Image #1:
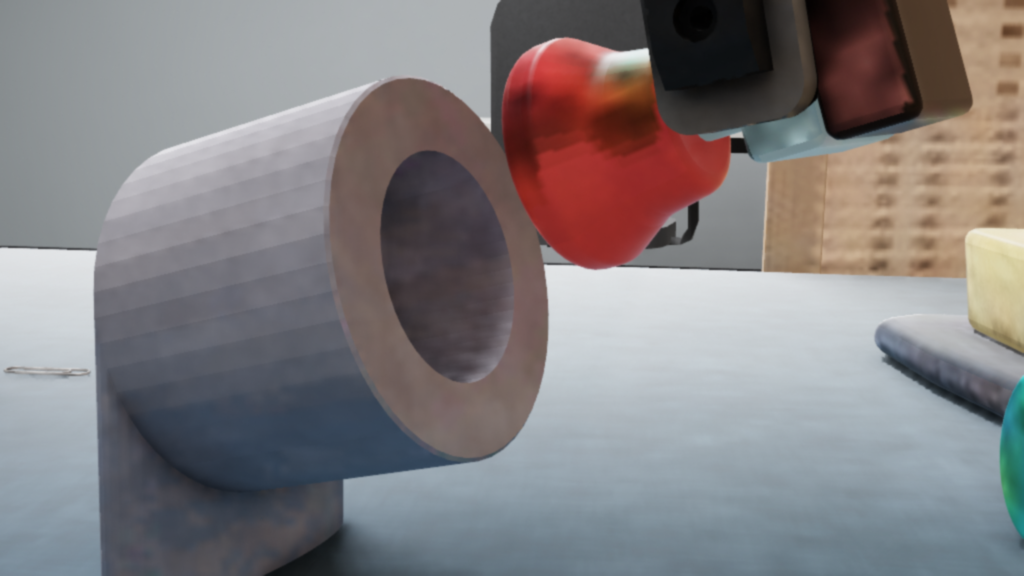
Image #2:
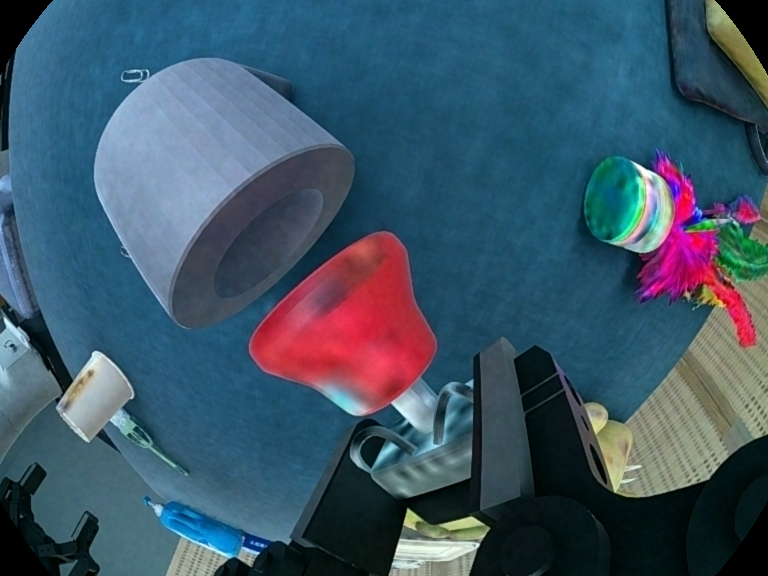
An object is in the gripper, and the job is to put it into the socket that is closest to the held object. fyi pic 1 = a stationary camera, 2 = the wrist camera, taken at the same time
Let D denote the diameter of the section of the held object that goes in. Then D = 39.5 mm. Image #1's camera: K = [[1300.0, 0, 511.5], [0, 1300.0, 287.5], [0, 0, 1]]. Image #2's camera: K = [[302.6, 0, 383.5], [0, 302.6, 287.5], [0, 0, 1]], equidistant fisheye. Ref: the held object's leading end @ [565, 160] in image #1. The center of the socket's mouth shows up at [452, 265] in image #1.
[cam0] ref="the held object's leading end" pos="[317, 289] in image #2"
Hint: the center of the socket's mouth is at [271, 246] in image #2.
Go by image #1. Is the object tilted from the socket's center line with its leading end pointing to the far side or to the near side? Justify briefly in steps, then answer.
If it were straight, the object would be seen about 64° from end-on
It's seen about 60° from end-on
Its rear end leans 64 - 60 = 4° to the near side, so its leading end points to the far side
=> Far side

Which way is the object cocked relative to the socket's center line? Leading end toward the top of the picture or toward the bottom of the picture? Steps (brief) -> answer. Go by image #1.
Leading end at [565, 160]
50 mm back along its center line: [841, 70]
If it were straight, that would be at [852, 85]
The difference has a component of 16.6 px toward the top of the picture
At about 6.66 px/mm, that's 16.6 / 6.66 = 2.5 mm
Its rear end leans asin(2.5 / 50) = 3° that way, so its leading end points toward the bottom of the picture
=> Down

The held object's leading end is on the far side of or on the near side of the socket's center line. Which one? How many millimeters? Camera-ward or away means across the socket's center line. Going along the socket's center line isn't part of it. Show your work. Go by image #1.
Image #1: leading end at [565, 160], socket at [452, 265]
Image #2: leading end at [317, 289], socket at [271, 246]
Let g be the gap along the axis, d the offset away from image #1's camera, and s the offset downward in image #1
s ≈ -13.0 mm
In image #1 it looks 22.9 mm out along the axis: 0.85 g + 0.53 d + 0.02 s = 22.9
In image #2 it looks -0.7 mm across the axis (down is positive): -0.8 d - 0.6 s = -0.7
Solving: g = 20.6 mm, d = 10.6 mm
=> Far side, 10.6 mm
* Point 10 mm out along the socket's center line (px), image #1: [501, 254]
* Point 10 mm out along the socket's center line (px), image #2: [294, 270]
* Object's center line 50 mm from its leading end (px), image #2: [461, 448]
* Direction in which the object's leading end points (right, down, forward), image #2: [-0.65, -0.76, 0.01]
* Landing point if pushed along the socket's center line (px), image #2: [256, 225]
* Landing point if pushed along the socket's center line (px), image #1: [465, 186]
